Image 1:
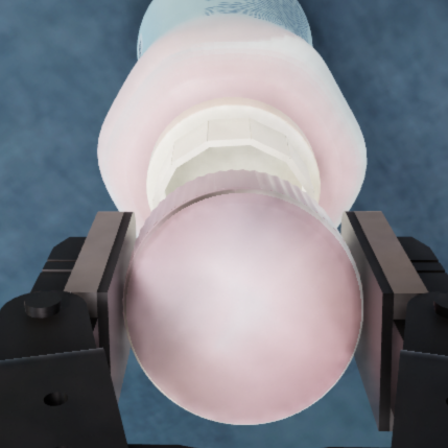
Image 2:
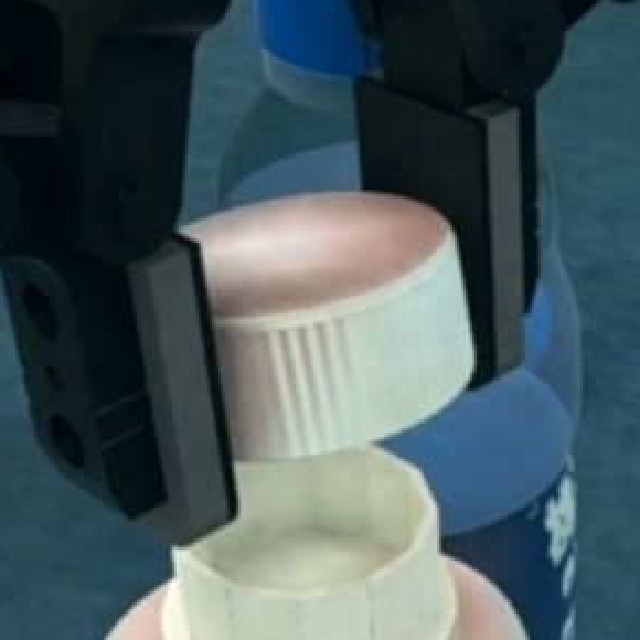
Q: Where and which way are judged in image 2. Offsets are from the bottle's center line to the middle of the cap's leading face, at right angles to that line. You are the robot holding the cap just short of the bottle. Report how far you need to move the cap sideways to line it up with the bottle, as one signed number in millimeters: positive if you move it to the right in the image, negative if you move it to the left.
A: -2.1 mm

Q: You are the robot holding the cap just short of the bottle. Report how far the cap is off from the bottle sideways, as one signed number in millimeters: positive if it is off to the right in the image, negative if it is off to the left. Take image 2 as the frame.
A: +2.1 mm

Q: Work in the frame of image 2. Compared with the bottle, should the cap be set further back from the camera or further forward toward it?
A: Further back

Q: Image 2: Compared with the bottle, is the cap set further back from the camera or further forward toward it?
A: Further forward

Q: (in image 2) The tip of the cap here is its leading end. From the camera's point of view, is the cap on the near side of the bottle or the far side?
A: The near side.

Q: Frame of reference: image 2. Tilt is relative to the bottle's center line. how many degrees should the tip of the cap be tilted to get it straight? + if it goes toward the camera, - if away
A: -10°

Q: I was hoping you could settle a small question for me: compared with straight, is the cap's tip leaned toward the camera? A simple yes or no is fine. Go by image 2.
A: Yes

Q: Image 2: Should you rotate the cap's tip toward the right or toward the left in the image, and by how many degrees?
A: Toward the left, 6°

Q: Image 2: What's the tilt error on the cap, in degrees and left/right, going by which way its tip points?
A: 6° right

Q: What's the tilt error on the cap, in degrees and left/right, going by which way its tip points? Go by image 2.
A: 6° right
